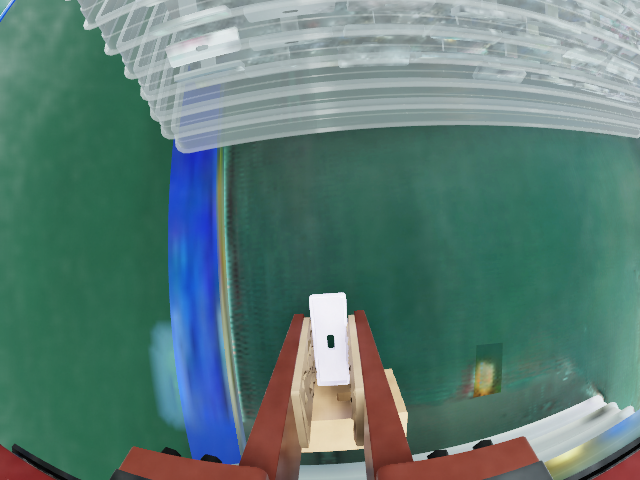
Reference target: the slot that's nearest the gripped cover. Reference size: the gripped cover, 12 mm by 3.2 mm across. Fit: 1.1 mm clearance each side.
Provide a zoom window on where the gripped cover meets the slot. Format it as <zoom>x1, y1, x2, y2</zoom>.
<zoom>280, 270, 450, 440</zoom>
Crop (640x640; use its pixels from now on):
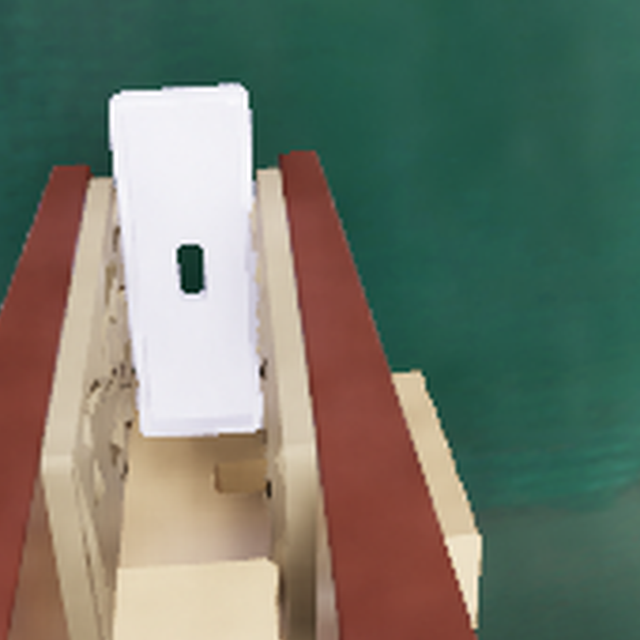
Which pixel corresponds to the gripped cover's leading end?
(202, 426)
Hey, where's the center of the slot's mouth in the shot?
(284, 472)
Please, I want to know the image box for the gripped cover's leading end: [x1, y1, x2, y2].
[141, 413, 264, 439]
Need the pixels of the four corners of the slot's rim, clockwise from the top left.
(213, 463), (350, 450), (357, 481), (214, 494)
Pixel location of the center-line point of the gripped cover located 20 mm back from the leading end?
(190, 254)
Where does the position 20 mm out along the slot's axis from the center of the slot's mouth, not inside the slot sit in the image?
(274, 306)
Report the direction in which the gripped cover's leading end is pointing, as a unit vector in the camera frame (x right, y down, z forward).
[0.08, 0.98, 0.19]
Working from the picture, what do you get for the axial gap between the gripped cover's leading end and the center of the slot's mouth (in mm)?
7.0
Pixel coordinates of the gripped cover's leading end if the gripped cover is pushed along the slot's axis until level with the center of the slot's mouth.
(207, 480)
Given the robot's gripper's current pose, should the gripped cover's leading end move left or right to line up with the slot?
Right
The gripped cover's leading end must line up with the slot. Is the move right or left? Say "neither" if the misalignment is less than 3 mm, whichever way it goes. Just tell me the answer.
Right
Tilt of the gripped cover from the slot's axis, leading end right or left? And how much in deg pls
1° left
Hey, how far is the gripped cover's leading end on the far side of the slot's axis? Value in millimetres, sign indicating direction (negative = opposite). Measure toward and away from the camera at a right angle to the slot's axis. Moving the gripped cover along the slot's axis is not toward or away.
-0.3
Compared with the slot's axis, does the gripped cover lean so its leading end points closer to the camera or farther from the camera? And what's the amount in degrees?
3° farther
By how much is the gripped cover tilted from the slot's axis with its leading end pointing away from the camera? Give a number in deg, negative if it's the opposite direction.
3
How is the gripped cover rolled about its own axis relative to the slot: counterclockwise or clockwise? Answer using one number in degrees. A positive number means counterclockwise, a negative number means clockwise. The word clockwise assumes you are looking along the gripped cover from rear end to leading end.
-1
